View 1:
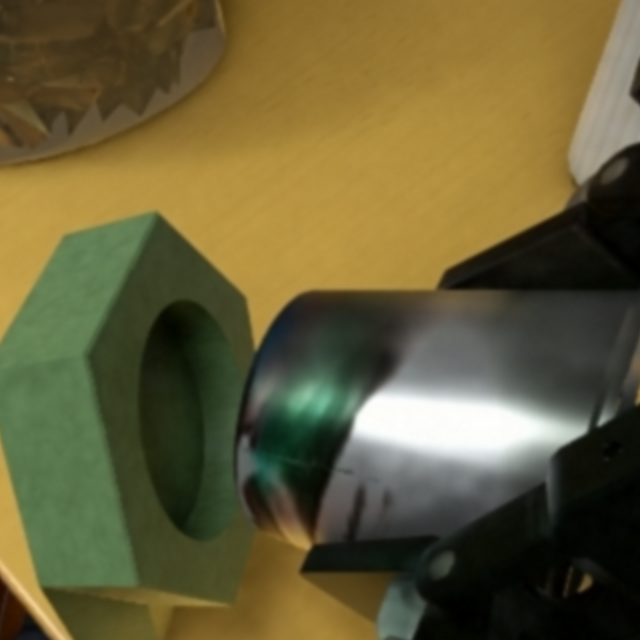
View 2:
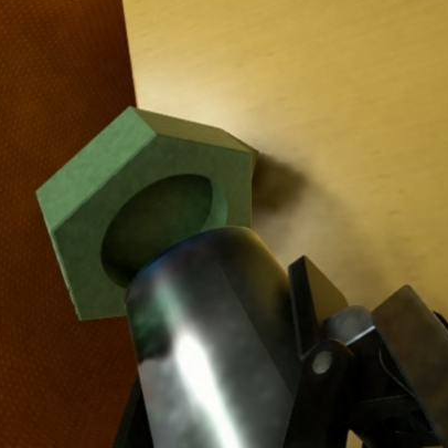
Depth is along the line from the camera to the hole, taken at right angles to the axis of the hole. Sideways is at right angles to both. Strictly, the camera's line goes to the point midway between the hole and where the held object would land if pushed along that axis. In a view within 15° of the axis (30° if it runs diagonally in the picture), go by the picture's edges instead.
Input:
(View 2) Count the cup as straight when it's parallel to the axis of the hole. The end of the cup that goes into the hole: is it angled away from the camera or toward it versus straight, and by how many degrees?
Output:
Toward the camera, 13°
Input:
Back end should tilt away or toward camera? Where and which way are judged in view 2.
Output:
toward
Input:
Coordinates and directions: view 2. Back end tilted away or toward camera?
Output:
away
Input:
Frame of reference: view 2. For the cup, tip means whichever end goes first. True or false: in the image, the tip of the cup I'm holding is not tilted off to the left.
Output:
True
